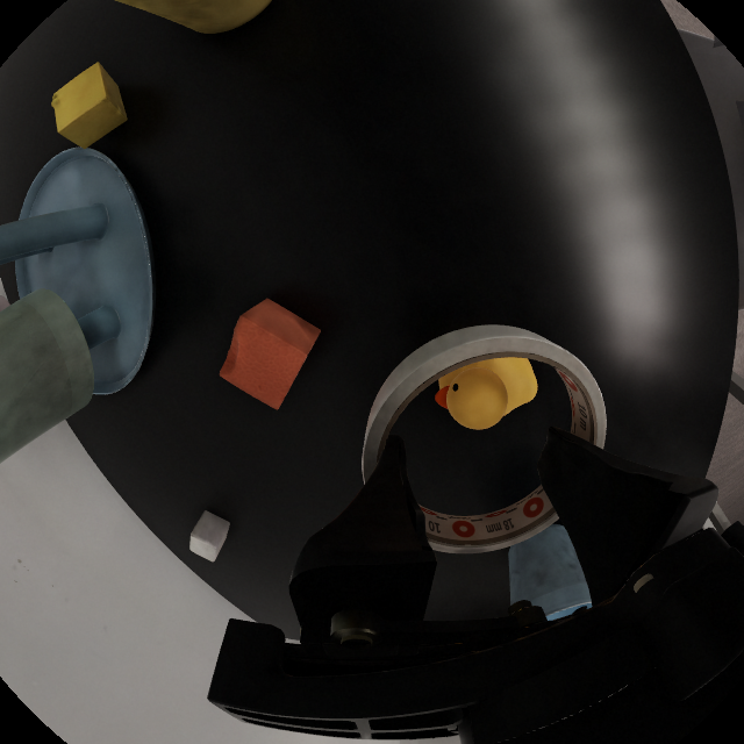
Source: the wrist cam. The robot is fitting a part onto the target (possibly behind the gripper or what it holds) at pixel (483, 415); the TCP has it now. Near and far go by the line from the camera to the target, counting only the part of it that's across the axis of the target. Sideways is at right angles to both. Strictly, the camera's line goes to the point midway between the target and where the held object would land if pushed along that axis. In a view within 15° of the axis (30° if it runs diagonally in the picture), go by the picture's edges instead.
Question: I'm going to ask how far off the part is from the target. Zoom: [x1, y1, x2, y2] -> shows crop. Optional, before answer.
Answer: [280, 270, 620, 610]
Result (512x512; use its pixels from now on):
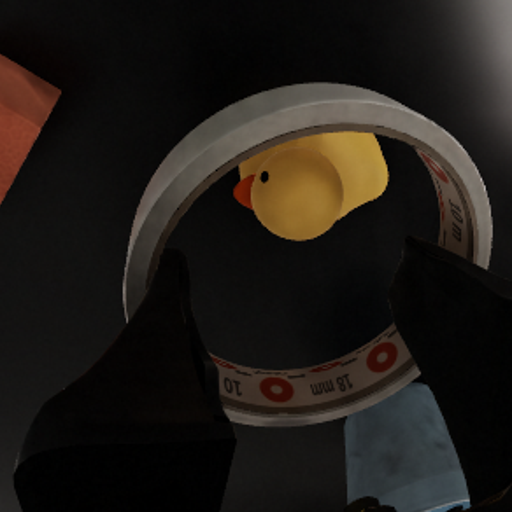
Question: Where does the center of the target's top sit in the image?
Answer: (306, 219)
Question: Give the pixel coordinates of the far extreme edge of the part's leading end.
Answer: (342, 371)
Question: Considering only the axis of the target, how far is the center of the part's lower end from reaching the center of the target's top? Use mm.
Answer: 17 mm
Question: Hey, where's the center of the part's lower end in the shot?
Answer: (305, 258)
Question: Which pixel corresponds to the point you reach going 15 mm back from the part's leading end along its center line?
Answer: (321, 290)
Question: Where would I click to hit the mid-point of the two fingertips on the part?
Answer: (298, 274)
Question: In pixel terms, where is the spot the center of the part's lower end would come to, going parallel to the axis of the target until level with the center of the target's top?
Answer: (294, 221)
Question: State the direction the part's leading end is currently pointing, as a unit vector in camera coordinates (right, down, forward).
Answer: [0.06, -0.32, 0.95]
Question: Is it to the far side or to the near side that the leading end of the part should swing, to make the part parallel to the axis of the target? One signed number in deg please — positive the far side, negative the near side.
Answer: -6
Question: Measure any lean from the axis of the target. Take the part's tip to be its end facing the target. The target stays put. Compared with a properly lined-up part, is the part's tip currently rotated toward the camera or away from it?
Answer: The tip is rotated 6° away from the camera.
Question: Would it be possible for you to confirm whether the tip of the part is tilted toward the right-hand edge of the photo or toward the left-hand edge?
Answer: It is tilted toward the left-hand edge.
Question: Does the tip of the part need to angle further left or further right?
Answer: Further right
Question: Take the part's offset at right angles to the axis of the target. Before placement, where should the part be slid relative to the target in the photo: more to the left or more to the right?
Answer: It should be slid more to the right.
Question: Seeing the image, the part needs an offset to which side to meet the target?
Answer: The right
